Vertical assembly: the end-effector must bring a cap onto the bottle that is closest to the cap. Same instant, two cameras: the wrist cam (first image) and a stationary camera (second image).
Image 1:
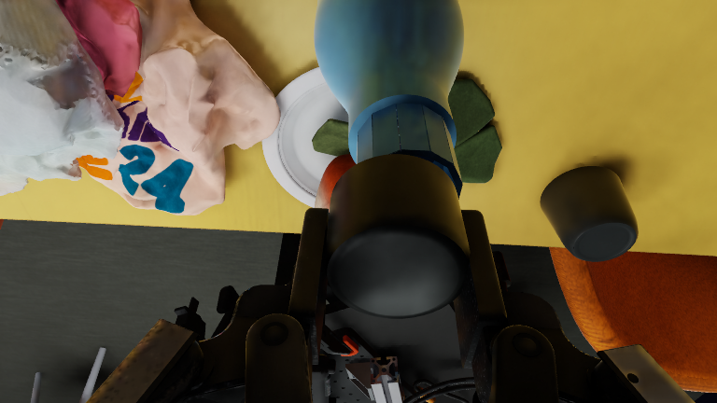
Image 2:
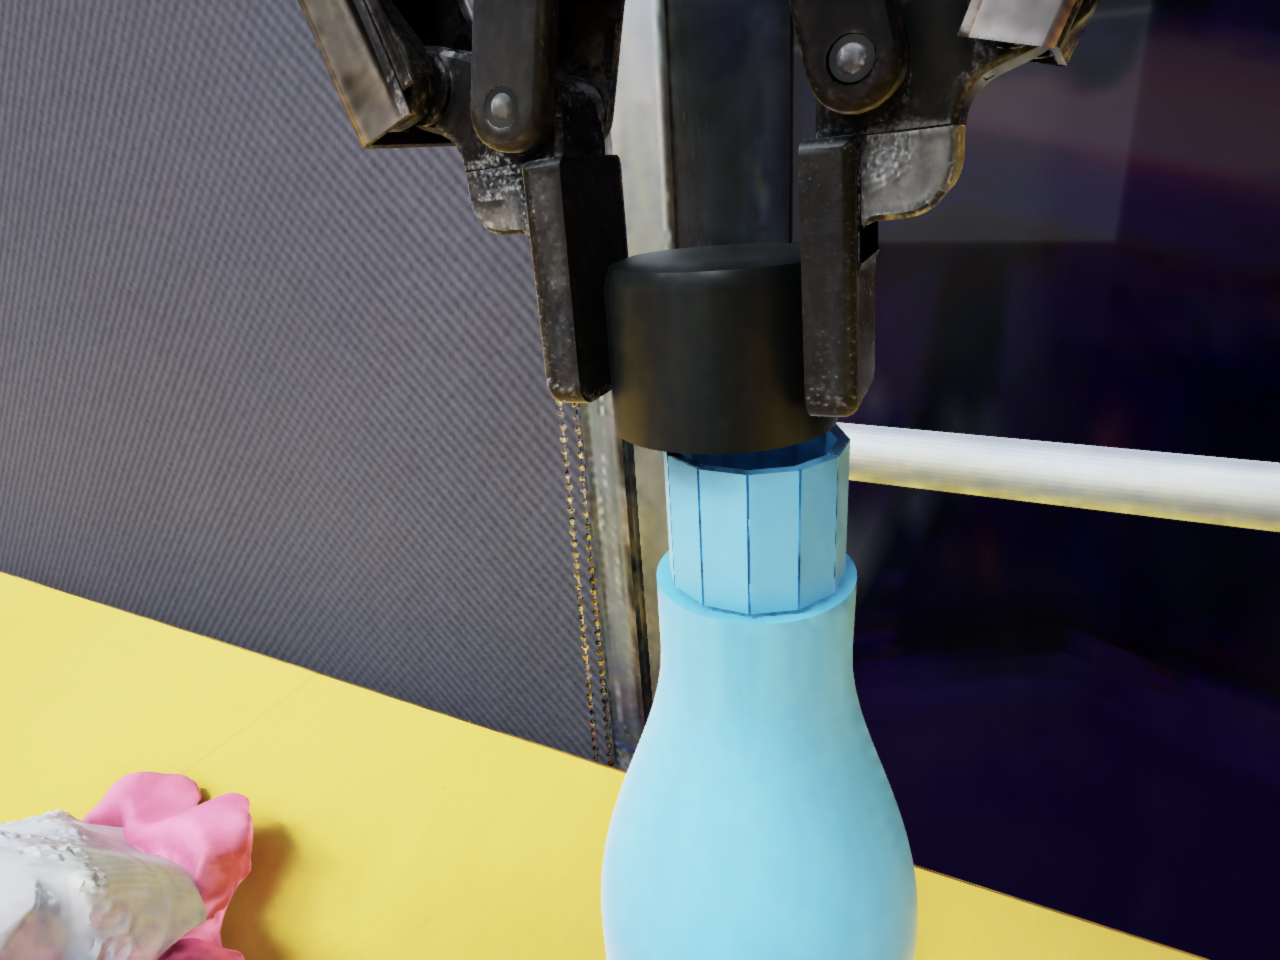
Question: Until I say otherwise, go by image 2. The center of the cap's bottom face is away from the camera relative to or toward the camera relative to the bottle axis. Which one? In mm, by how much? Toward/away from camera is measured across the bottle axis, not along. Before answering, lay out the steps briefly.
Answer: Image 2: leading end at x=724, y=420, bottle at x=754, y=438
Image 1: leading end at x=393, y=206, bottle at x=408, y=192
Let g be the gap along the axis, d the offset away from image 2's camera, and s the offset to the right in image 2
s ≈ -5.0 mm
In image 2 it looks 3.1 mm out along the axis: 0.94 g + 0.35 d + 0.01 s = 3.1
In image 1 it looks 3.5 mm out along the axis: 0.66 g - 0.74 d - 0.1 s = 3.5
Solving: g = 3.6 mm, d = -0.8 mm
Answer: 0.8 mm toward
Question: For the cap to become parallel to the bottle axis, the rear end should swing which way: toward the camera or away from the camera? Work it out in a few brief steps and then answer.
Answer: Leading end at x=724, y=420
20 mm back along its center line: x=719, y=302
If it were straight, that would be at x=721, y=303
The difference has a component of 1.4 px away from the camera
At about 1.21 px/mm, that's 1.4 / 1.21 = 1.2 mm
Its rear end leans asin(1.2 / 20) = 3° that way, so its leading end points toward the camera
Answer: toward
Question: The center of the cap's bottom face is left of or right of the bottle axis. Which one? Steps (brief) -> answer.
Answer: Leading end at x=724, y=420, bottle at x=754, y=438
Gap along the axis ≈ 3.6 mm
Pushed straight on, it lands at x=725, y=440
Its miss has a component of 29.2 px left
Scale that way ≈ 5.84 px/mm
Offset = 29.2 / 5.84 = 5.0 mm
Answer: left
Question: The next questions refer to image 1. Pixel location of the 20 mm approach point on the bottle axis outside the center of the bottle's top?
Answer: x=414, y=241
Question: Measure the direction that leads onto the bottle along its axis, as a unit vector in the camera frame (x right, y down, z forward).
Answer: [0.01, -0.67, 0.74]
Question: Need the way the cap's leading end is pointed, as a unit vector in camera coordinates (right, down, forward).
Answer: [0.04, -0.63, 0.77]
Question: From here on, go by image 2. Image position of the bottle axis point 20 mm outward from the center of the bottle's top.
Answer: x=753, y=323
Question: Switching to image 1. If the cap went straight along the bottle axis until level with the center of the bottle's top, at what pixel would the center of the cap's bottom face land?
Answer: x=392, y=198
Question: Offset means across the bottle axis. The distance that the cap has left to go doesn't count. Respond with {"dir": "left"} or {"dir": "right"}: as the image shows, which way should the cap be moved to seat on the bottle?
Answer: {"dir": "right"}
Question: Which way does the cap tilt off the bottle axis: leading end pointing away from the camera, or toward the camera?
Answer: away
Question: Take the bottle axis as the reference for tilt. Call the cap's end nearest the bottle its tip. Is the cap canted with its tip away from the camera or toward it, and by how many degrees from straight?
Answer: Tip away from the camera, 3°
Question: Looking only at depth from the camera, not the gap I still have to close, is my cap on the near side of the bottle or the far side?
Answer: It's on the far side.
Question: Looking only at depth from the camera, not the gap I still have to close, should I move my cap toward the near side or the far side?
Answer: Toward the near side.
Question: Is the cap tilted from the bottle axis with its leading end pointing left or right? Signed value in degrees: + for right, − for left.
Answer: 1
